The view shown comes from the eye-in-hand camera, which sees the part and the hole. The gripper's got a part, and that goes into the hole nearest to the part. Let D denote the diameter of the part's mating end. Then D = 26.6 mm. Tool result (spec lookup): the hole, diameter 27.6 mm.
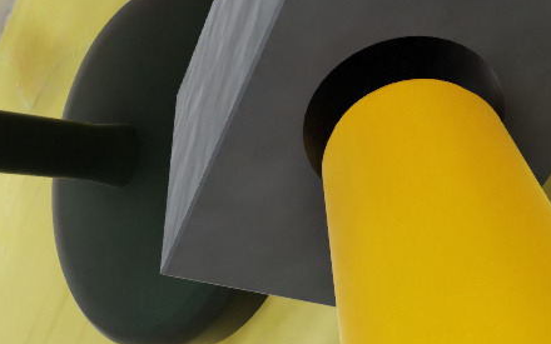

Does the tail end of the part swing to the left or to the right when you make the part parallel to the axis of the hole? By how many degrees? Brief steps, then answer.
Leading end at (411,149)
20 mm back along its center line: (446,254)
If it were straight, that would be at (449,256)
The difference has a component of 2.4 px to the left
At about 8.96 px/mm, that's 2.4 / 8.96 = 0.3 mm
Its tail end leans asin(0.3 / 20) = 1° that way, so its leading end points to the right
Answer: 1° right

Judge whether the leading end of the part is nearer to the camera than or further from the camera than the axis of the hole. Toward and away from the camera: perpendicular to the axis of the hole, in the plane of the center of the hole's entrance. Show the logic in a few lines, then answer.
Leading end at (411,149), hole at (405,127)
Gap along the axis ≈ 1.7 mm
Pushed straight in, it lands at (408,141)
Its miss has a component of 14.5 px further from the camera
Scale that way ≈ 5.8 px/mm
Offset = 14.5 / 5.8 = 2.5 mm
Answer: Further

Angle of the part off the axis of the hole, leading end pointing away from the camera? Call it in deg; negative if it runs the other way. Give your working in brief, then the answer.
Leading end at (411,149)
20 mm back along its center line: (446,254)
If it were straight, that would be at (449,256)
The difference has a component of 2.6 px nearer to the camera
At about 6.07 px/mm, that's 2.6 / 6.07 = 0.4 mm
Its tail end leans asin(0.4 / 20) = 1° that way, so its leading end points further from the camera
Answer: 1
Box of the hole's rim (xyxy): [302, 36, 504, 205]
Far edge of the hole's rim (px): (430,198)
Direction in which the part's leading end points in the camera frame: [-0.15, -0.56, 0.81]
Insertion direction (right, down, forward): [-0.17, -0.57, 0.80]
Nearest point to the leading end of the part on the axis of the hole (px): (408,135)
